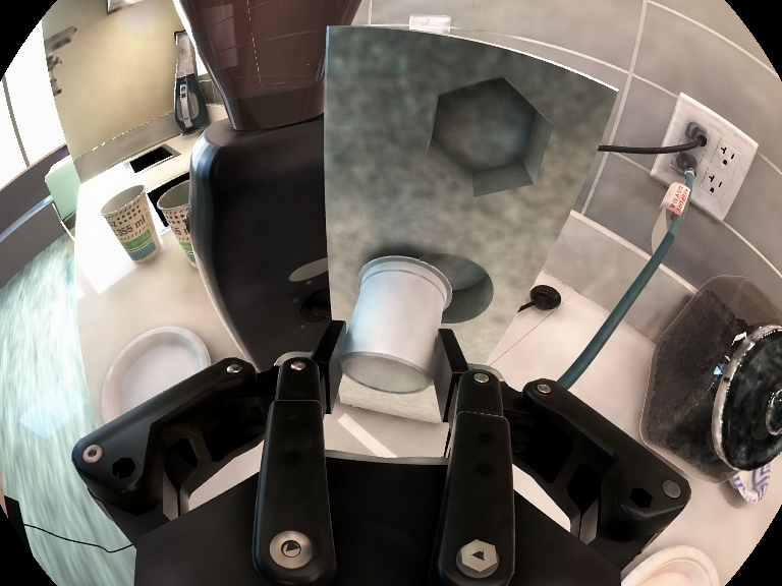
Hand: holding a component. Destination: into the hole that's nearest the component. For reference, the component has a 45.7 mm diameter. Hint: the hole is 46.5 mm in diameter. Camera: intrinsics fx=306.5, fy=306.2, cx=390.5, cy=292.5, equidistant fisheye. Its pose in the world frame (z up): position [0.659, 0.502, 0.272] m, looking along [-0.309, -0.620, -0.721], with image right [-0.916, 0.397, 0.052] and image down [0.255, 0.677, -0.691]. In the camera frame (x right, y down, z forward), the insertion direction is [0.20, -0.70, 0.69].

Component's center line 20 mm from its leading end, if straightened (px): (396, 321)
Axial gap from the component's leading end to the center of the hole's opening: 2 mm
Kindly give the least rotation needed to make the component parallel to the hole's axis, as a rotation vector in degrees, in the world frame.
[5, -3, 0]
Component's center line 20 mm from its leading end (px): (396, 323)
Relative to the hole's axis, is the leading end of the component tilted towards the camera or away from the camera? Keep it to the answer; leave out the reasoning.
Towards
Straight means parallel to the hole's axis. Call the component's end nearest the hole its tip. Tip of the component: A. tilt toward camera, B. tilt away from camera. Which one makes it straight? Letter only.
B
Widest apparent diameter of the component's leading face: 96 px
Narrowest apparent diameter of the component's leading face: 60 px
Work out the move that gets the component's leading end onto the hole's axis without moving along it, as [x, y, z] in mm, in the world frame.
[-15.8, 11.0, 1.0]
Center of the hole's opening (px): (444, 292)
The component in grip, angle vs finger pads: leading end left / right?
Right
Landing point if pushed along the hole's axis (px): (405, 286)
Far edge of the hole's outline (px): (437, 322)
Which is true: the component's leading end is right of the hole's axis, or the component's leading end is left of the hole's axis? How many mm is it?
19 mm left
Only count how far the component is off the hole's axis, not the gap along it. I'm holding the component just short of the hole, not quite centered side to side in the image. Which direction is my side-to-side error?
Leftward.
